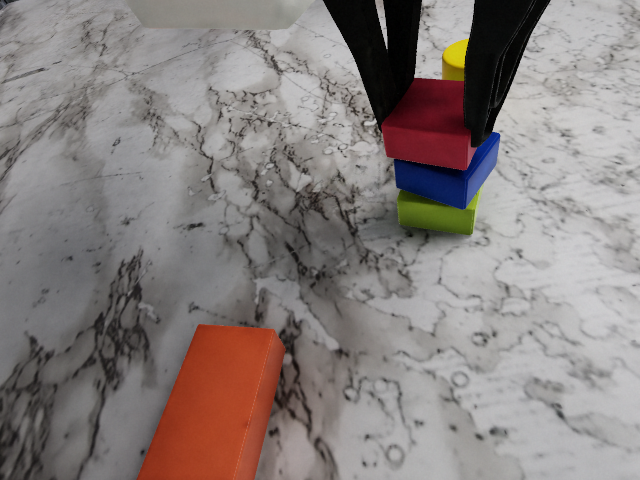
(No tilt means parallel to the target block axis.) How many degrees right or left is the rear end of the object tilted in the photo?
2° left.

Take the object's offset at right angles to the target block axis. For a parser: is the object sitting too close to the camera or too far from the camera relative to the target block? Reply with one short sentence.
It is too far from the camera.

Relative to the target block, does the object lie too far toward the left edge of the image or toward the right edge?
It lies too far toward the left edge.

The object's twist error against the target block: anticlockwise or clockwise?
The twist error is anticlockwise.

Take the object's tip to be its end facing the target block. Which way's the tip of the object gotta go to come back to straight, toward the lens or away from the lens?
Toward

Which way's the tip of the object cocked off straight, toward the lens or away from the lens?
Away
